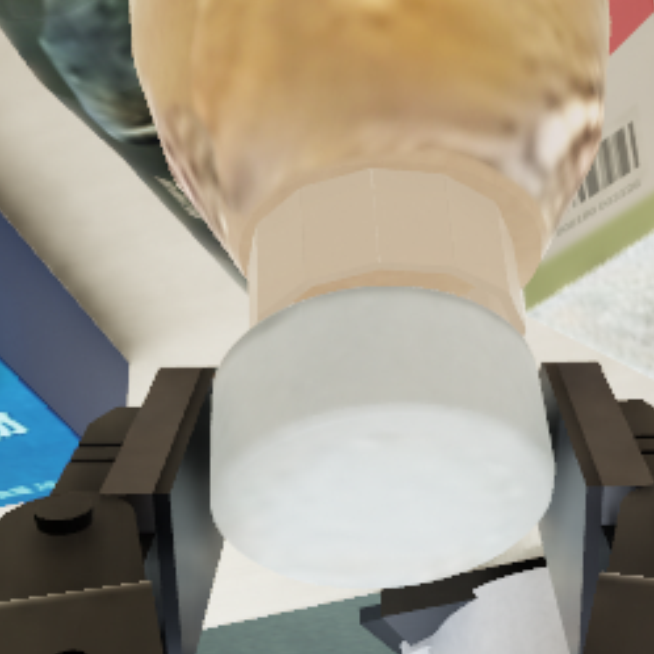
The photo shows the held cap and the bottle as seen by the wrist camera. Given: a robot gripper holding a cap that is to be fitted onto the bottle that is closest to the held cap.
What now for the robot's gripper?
Swing the cap's back end 5° away from the viewer, pivoting on its leading end. Move the cap 2.0 mm to the right and 2.1 mm toward the viewer. Then push it straight on.
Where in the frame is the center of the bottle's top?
[388, 345]
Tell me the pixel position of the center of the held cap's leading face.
[375, 389]
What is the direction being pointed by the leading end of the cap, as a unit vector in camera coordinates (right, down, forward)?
[-0.09, -0.79, 0.61]
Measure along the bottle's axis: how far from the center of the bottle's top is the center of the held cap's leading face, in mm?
4.9 mm
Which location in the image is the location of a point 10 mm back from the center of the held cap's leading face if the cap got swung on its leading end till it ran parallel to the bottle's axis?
[380, 463]
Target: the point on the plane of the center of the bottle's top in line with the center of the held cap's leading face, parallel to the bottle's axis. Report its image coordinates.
[373, 355]
